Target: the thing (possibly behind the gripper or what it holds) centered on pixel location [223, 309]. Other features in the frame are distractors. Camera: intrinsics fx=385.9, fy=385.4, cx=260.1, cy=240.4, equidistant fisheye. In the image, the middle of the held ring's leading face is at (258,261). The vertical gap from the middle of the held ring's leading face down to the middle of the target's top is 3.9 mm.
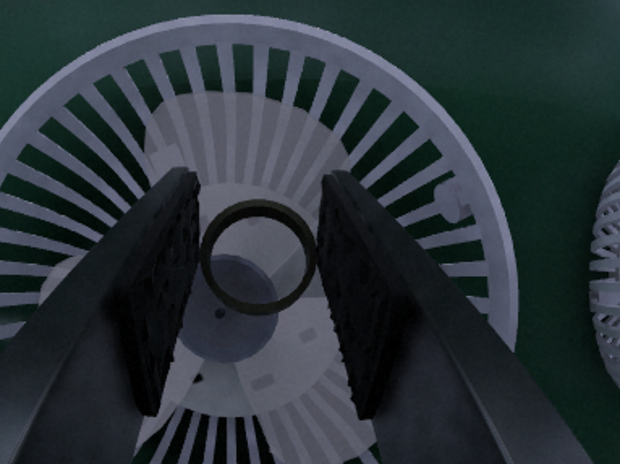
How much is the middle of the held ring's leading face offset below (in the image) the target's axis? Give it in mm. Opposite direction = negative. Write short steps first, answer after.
Leading end at (258,261), target at (223,309)
Gap along the axis ≈ 3.9 mm
Pushed straight on, it lands at (258,261)
Its miss has a component of 48.3 px toward the top of the picture
Scale that way ≈ 3.71 px/mm
Offset = 48.3 / 3.71 = 13.0 mm
Answer: -13.0
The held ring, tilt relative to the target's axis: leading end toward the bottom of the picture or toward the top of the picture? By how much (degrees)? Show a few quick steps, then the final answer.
Leading end at (258,261)
10 mm back along its center line: (258,250)
If it were straight, that would be at (258,259)
The difference has a component of 9.8 px toward the top of the picture
At about 4.27 px/mm, that's 9.8 / 4.27 = 2.3 mm
Its back end leans asin(2.3 / 10) = 13° that way, so its leading end points toward the bottom of the picture
Answer: down, 13°
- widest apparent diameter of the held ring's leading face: 110 px
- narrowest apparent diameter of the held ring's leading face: 105 px
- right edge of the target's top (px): (277,309)
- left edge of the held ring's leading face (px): (203,261)
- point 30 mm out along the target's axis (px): (210,324)
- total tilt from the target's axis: 13°
